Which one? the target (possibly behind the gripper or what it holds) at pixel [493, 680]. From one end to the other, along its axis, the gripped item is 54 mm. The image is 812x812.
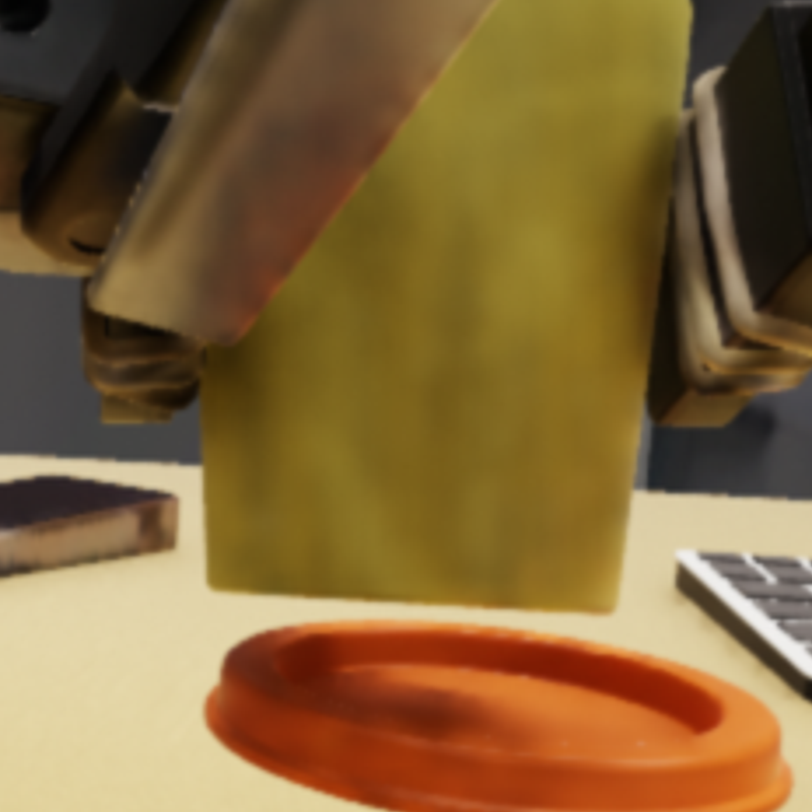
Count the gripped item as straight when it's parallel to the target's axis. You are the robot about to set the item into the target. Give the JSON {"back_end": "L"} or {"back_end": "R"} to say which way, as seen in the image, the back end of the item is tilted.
{"back_end": "L"}
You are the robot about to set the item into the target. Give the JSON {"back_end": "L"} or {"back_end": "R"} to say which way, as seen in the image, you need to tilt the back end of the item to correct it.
{"back_end": "R"}
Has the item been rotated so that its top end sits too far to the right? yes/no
no
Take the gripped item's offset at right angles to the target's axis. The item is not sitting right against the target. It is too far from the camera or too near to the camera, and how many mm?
Too near to the camera, by 3.5 mm.
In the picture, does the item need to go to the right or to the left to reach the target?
It needs to go to the right.
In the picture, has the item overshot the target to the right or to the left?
It has overshot to the left.
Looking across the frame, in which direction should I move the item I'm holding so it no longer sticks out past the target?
To the right.
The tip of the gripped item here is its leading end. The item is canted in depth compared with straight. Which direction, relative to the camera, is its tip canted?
Toward the camera
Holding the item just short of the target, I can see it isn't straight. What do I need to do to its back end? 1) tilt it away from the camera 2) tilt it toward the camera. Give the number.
2
